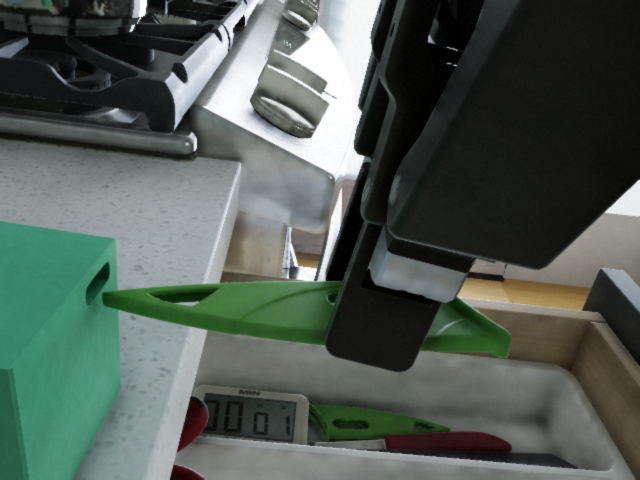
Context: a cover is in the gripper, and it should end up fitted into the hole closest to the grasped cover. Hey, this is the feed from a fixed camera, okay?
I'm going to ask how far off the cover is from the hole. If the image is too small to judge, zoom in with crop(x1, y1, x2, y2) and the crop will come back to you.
crop(40, 190, 290, 440)
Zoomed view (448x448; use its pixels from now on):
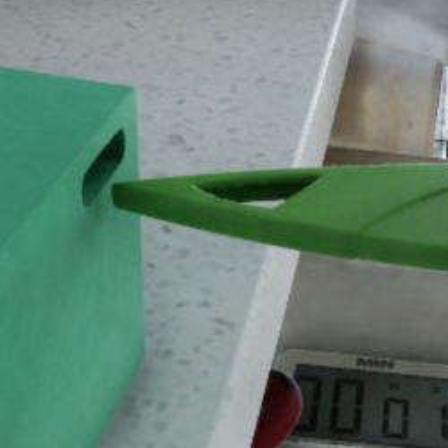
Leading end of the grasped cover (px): (114, 195)
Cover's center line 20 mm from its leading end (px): (245, 204)
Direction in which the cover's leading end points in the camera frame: [-1.00, -0.06, 0.05]
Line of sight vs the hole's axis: 70°
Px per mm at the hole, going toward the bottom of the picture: 6.8
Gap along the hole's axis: 1.3 mm
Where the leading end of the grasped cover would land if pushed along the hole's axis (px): (106, 193)
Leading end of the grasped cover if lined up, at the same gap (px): (112, 168)

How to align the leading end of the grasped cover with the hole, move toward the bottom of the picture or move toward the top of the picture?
Up

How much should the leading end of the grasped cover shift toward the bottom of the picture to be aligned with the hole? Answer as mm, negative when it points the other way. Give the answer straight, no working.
-3.9

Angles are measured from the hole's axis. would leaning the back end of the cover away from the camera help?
yes

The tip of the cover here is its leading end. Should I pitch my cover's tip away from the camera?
No.

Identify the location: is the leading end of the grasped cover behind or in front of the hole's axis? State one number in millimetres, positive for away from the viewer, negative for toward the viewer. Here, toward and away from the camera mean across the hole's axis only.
+3.1

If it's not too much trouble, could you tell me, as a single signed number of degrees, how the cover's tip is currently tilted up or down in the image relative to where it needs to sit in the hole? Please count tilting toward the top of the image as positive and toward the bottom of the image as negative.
-5°

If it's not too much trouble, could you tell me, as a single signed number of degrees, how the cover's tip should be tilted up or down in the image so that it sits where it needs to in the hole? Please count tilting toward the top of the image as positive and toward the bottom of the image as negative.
+5°
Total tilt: 6°
